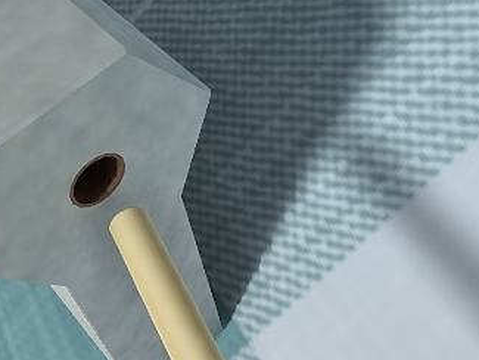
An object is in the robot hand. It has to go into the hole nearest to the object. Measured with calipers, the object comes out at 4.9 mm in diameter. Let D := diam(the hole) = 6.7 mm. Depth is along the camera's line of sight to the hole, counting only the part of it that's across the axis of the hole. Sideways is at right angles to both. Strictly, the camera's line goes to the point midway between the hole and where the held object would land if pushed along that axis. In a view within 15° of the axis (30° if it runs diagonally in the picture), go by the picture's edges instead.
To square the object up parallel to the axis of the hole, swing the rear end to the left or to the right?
Right
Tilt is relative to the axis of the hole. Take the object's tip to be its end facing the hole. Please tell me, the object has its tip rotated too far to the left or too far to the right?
Too far to the right.
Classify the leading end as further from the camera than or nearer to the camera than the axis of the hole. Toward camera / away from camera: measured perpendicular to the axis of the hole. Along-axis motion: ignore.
Further
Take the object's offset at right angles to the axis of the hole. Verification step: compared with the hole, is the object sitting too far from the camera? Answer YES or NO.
YES
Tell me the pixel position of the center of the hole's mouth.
(97, 180)
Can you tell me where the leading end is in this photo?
(127, 218)
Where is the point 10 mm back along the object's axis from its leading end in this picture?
(161, 287)
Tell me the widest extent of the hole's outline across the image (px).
58
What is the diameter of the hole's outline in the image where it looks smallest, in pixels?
33
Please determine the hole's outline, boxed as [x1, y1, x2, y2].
[73, 156, 121, 204]
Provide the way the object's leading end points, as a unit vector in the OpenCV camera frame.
[-0.38, -0.64, 0.67]
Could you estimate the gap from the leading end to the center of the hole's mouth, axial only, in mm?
3.0
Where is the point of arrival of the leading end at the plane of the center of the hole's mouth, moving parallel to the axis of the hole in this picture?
(112, 202)
